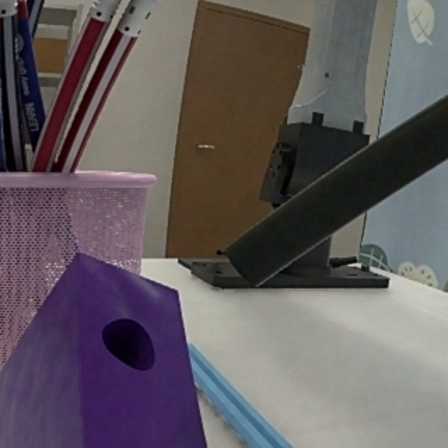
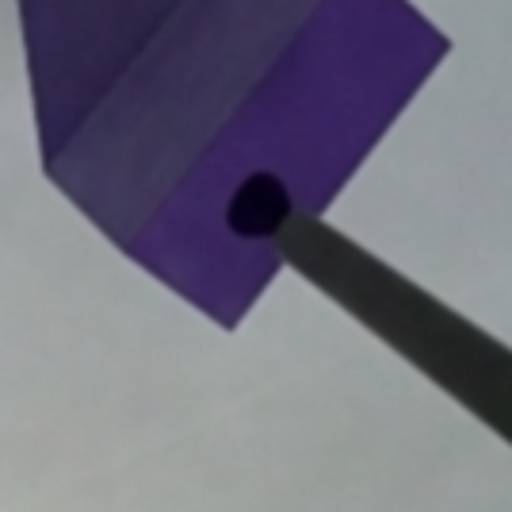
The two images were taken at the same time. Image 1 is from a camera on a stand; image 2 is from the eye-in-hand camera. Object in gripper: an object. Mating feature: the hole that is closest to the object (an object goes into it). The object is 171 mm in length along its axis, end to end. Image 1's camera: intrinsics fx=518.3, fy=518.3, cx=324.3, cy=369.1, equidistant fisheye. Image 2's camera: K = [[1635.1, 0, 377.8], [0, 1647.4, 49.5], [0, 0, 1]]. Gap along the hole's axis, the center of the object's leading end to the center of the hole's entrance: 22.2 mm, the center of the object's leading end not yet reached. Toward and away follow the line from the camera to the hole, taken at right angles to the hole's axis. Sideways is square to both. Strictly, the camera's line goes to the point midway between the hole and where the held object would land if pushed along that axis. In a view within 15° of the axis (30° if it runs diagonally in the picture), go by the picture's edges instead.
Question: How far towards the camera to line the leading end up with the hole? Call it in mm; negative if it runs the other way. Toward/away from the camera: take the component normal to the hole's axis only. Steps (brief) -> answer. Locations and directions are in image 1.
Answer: Image 1: leading end at (243, 264), hole at (130, 343)
Image 2: leading end at (300, 238), hole at (259, 206)
Let g be the gap along the axis, d the offset away from image 1's camera, and s the offset downward in image 1
s ≈ 3.7 mm
In image 1 it looks 18.7 mm out along the axis: 0.75 g + 0.66 d - 0.02 s = 18.7
In image 2 it looks 6.6 mm out along the axis: 0.49 g - 0.56 d - 0.67 s = 6.6
Solving: g = 22.2 mm, d = 3.2 mm
Final answer: 3.2
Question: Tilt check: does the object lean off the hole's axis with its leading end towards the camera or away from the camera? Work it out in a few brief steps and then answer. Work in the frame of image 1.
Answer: If it were straight, the object would be seen about 64° from end-on
It's seen about 69° from end-on
Its back end leans 69 - 64 = 5° away from the camera, so its leading end points towards the camera
Final answer: towards
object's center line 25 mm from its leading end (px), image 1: (392, 160)
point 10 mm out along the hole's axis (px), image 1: (165, 305)
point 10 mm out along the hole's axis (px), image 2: (288, 228)
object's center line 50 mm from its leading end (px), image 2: (454, 352)
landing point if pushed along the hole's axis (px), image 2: (235, 189)
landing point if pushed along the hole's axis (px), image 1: (155, 349)
